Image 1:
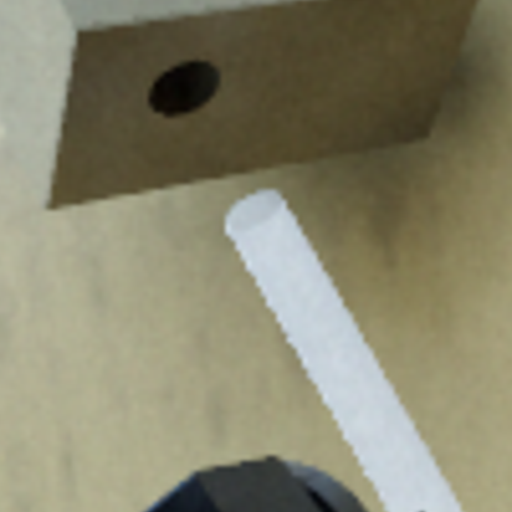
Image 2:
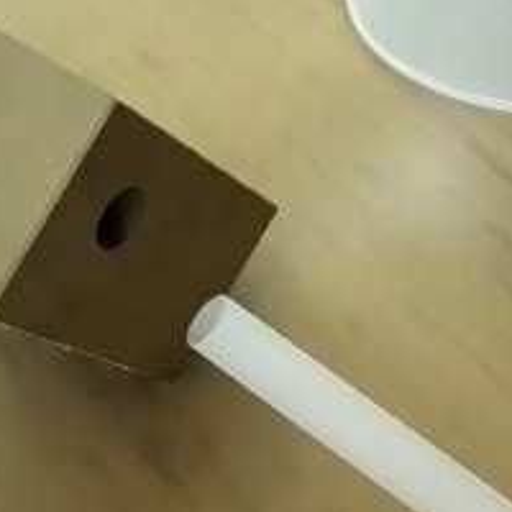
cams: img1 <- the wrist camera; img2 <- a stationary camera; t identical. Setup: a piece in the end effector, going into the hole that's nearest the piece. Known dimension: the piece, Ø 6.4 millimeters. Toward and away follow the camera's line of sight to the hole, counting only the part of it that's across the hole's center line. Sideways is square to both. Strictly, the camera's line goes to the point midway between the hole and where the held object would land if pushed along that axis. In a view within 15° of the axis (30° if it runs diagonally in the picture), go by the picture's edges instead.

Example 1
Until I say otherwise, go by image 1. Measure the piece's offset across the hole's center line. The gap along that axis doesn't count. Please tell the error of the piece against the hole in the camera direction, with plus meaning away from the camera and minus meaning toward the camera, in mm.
+5.2 mm
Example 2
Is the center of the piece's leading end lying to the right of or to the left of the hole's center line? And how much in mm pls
0.0 mm
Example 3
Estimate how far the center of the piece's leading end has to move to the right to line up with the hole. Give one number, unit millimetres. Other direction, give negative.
0.0
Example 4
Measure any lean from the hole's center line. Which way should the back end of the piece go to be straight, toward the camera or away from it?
Toward the camera, by 4°.
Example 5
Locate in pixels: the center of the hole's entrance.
(184, 88)
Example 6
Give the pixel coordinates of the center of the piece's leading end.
(253, 211)
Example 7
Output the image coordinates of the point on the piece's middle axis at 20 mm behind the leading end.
(340, 363)
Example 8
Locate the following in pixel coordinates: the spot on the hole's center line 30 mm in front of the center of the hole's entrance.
(303, 302)
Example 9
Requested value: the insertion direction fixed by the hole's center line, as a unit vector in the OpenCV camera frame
[-0.47, -0.75, 0.47]
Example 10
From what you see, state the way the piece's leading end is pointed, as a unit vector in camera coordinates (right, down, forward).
[-0.49, -0.77, 0.40]
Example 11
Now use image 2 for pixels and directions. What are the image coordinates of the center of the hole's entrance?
(121, 218)
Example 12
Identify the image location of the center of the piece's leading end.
(206, 320)
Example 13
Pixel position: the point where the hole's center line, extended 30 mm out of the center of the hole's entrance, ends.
(338, 352)
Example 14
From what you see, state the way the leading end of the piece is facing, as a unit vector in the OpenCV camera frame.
[-0.76, -0.50, 0.43]
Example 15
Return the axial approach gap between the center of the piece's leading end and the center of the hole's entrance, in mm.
14.2
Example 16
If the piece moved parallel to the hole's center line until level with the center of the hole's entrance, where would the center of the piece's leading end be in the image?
(110, 258)
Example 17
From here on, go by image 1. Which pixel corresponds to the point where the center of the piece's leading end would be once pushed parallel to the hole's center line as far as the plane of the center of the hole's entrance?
(199, 115)
